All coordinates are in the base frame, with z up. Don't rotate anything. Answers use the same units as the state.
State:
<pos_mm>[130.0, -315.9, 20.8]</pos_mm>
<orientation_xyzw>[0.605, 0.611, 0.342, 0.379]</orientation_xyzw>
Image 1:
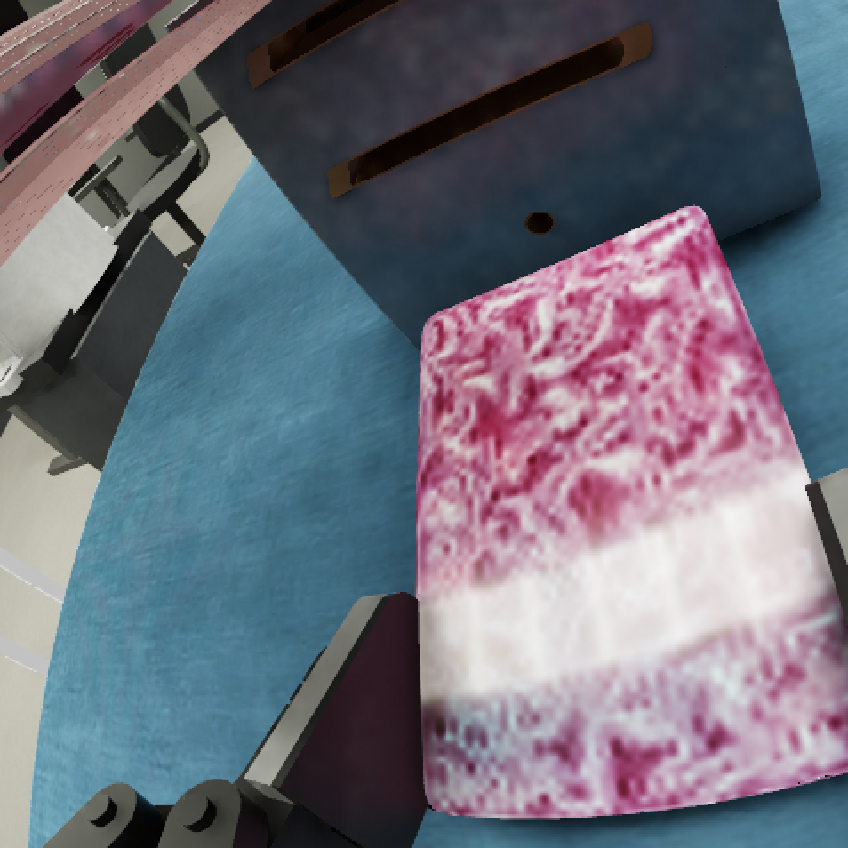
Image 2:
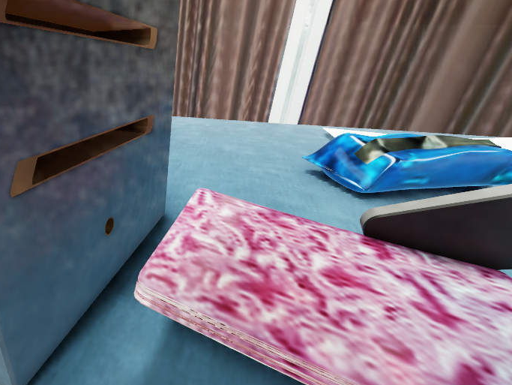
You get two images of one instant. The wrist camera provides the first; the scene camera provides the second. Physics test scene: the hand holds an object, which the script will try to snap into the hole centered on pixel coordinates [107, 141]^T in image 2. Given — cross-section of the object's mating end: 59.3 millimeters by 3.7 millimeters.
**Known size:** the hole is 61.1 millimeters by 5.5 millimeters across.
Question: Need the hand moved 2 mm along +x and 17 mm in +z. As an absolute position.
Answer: [132.0, -315.9, 37.8]
